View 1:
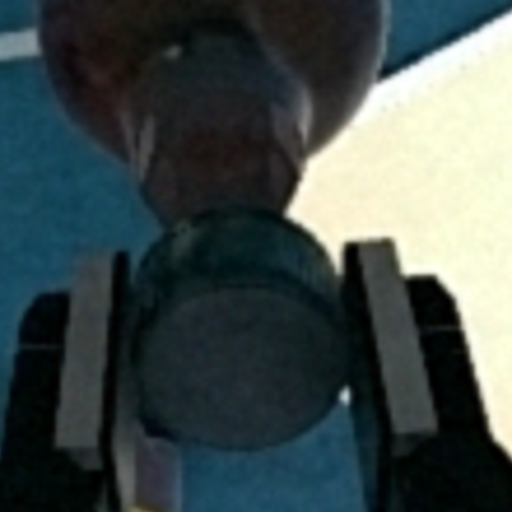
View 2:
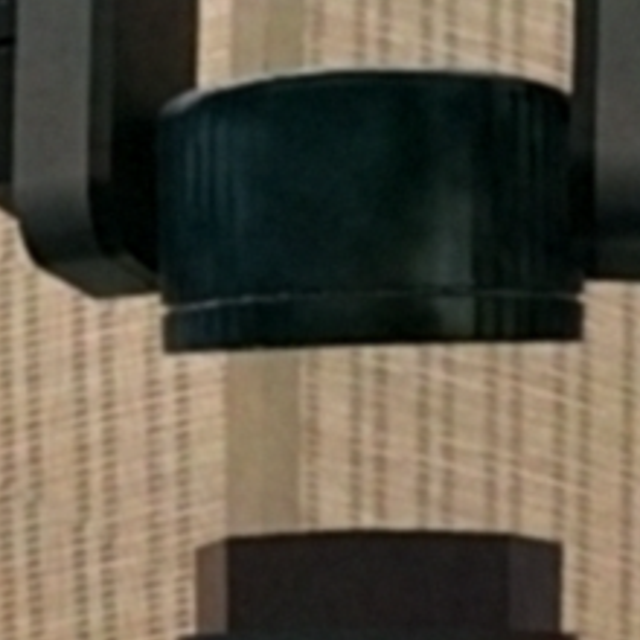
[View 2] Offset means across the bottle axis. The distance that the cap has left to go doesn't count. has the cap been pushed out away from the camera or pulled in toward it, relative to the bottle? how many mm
pushed out away from the camera, 8.3 mm
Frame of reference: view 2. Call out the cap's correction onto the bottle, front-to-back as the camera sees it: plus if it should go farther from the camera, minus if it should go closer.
-8.3 mm
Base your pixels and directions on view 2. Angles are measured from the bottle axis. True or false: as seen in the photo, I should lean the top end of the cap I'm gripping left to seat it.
False
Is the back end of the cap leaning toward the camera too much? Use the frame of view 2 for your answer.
Yes
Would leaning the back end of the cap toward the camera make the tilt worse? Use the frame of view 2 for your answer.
Yes
